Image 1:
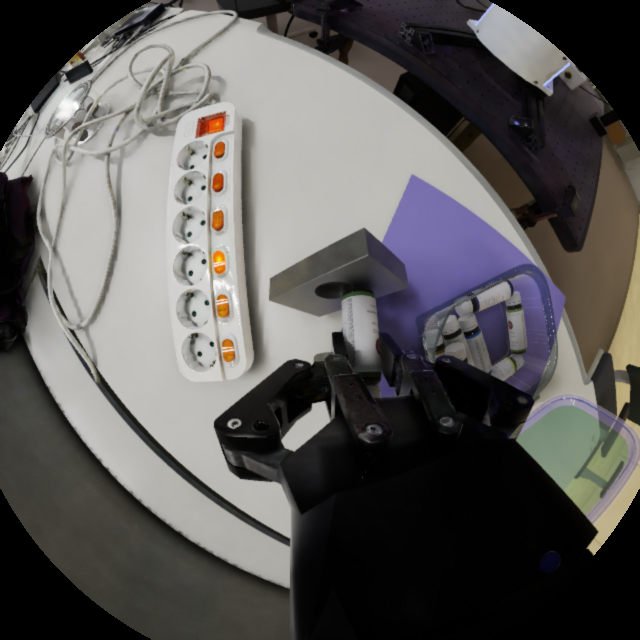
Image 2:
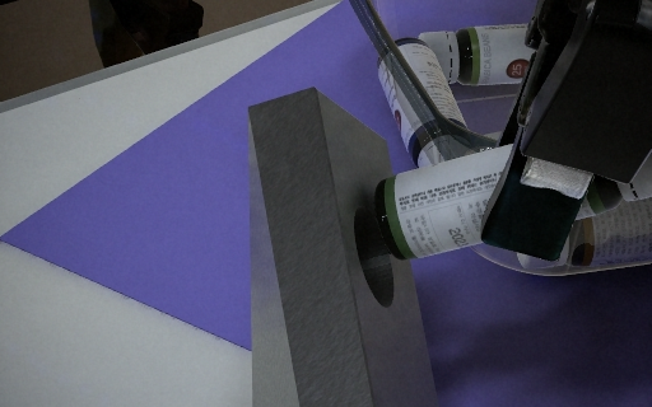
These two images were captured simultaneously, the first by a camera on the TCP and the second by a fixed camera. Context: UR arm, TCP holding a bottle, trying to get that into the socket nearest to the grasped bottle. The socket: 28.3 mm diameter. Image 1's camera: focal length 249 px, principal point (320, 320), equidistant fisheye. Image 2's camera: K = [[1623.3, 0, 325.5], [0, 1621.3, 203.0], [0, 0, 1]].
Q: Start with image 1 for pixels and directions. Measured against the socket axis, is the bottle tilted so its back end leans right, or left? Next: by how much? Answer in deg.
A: left, 1°
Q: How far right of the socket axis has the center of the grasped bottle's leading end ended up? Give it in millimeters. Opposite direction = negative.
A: 16.4
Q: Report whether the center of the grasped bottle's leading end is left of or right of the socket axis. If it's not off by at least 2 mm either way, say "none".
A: right
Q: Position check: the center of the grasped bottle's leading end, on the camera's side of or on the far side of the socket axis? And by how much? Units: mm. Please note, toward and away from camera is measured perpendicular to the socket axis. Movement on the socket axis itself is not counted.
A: far side, 2.9 mm
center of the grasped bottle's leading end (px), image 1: (357, 293)
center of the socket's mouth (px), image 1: (334, 290)
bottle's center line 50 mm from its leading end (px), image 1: (362, 363)
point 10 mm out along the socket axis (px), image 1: (335, 303)
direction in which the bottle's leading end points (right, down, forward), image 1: [-0.02, -0.95, 0.31]
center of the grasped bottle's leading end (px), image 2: (386, 221)
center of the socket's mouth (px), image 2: (374, 256)
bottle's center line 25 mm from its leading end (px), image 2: (472, 199)
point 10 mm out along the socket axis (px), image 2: (409, 247)
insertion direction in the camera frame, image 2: [-0.92, 0.26, 0.30]
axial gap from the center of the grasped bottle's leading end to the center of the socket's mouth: 1.9 mm
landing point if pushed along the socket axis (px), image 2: (380, 223)
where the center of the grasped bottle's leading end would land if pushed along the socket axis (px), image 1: (357, 290)
